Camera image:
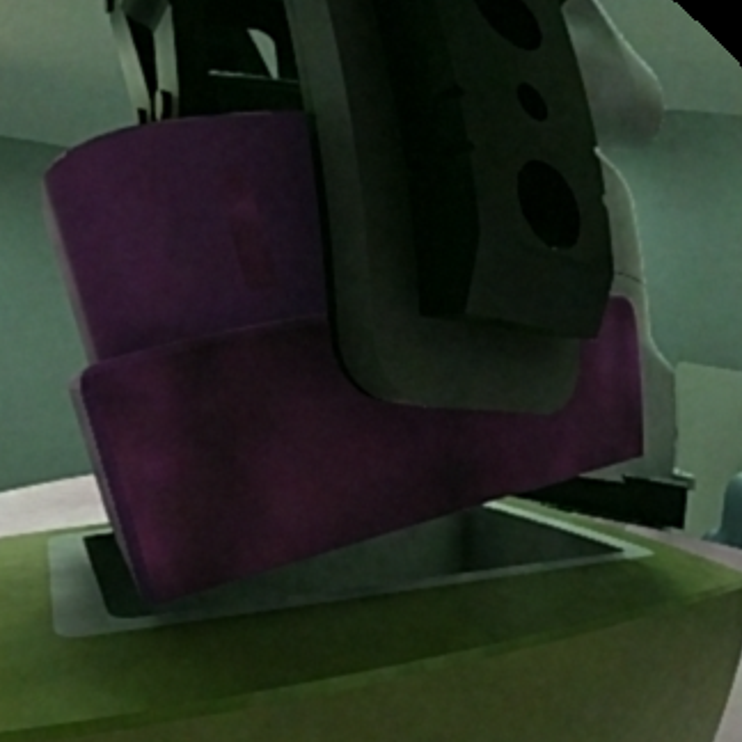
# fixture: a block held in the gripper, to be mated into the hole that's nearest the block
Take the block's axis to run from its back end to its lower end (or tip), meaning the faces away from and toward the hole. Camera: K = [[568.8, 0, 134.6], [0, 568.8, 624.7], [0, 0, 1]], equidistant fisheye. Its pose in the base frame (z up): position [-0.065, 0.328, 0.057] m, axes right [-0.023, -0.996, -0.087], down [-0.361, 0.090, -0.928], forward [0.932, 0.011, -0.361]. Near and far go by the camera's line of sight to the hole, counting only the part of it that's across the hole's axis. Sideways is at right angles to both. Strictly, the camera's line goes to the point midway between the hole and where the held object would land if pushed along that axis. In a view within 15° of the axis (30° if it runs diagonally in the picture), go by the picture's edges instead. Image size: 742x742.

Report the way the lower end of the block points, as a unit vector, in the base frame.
[0.08, -0.18, -0.98]

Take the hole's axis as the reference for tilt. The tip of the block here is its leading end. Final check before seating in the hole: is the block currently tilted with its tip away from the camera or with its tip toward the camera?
It is tilted with its tip 9° away from the camera.

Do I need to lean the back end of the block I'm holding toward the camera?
No.

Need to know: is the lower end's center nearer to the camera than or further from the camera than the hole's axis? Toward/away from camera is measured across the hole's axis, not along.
Nearer

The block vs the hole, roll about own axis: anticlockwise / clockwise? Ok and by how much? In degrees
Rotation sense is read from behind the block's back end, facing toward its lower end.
Clockwise, 1°

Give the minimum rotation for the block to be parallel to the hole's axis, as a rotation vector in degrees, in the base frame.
[10, 5, 0]

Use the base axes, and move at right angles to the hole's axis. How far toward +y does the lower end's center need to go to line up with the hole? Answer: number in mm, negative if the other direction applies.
1

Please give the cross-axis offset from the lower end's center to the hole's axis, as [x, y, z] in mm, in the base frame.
[3.9, 1.1, 0.0]

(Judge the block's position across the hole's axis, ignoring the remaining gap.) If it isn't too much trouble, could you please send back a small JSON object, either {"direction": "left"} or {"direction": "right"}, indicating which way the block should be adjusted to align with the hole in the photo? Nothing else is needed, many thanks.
{"direction": "left"}

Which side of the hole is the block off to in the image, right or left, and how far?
Right, 3 mm

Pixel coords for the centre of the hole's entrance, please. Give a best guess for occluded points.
[364, 536]

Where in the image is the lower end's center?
[386, 477]

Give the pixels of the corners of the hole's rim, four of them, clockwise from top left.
[81, 535], [469, 501], [630, 551], [110, 621]

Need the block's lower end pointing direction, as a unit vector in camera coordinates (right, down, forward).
[0.26, 0.87, 0.43]

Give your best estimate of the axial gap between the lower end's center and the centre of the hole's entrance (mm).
8 mm

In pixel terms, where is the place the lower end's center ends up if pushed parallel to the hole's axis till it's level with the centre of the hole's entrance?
[385, 542]

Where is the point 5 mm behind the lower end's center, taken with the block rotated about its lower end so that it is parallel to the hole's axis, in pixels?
[386, 433]
